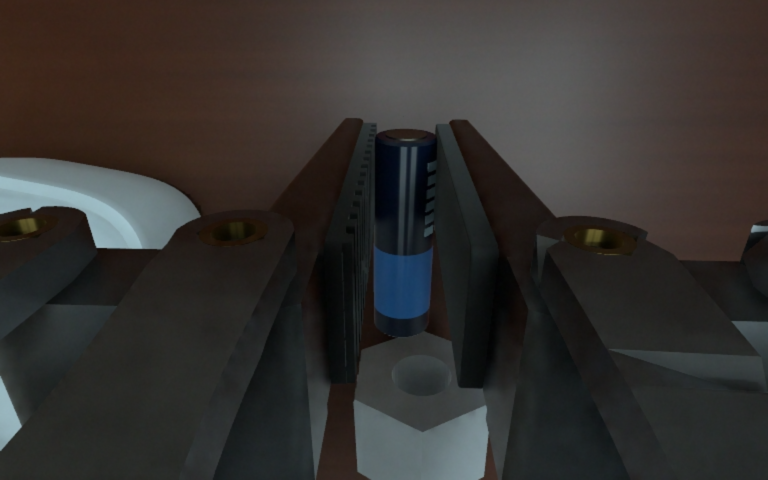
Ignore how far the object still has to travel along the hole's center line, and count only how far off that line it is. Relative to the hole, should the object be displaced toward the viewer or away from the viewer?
Toward the viewer
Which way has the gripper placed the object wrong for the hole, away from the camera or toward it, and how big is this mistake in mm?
Away from the camera, 5.9 mm.
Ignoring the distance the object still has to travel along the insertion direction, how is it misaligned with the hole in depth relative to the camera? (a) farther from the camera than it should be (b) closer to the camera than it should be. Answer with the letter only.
a
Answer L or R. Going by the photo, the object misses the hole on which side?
L
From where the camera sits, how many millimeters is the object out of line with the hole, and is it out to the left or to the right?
5.3 mm, to the left
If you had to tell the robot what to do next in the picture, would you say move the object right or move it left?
I'd say move it right.
